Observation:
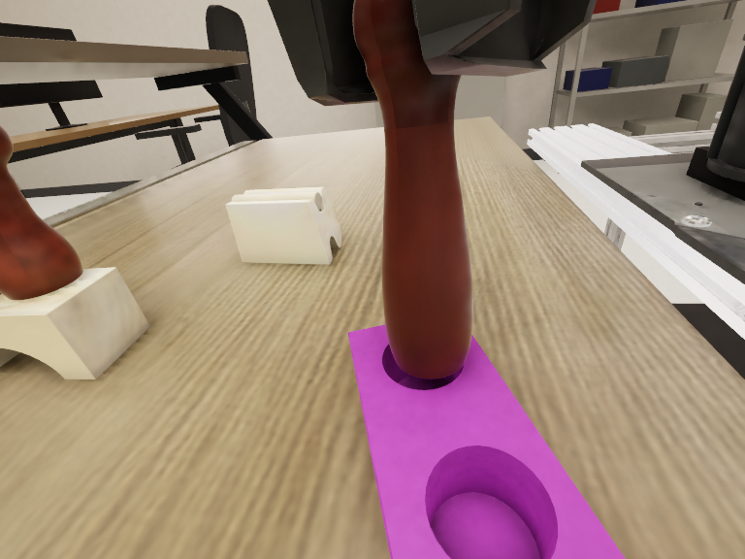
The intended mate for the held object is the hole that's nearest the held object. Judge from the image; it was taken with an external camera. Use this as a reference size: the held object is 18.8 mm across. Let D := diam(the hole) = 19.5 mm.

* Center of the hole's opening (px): (422, 357)
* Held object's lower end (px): (429, 355)
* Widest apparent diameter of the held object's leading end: 74 px
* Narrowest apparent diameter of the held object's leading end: 47 px
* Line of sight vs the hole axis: 45°
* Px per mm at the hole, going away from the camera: 3.0
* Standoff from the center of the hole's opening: 2.0 mm
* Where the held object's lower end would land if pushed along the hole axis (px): (430, 361)
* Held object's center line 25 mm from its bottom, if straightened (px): (426, 260)
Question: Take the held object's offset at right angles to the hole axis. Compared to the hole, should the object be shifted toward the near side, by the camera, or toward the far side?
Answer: Toward the far side, 1.5 mm.
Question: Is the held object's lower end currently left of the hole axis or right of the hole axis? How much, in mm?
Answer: 1.7 mm right
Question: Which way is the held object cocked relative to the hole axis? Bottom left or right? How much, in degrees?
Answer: 1° right
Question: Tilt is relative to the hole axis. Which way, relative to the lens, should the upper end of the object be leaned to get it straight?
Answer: Toward the lens
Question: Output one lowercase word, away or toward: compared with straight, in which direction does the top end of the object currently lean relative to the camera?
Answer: away
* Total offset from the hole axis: 2.3 mm
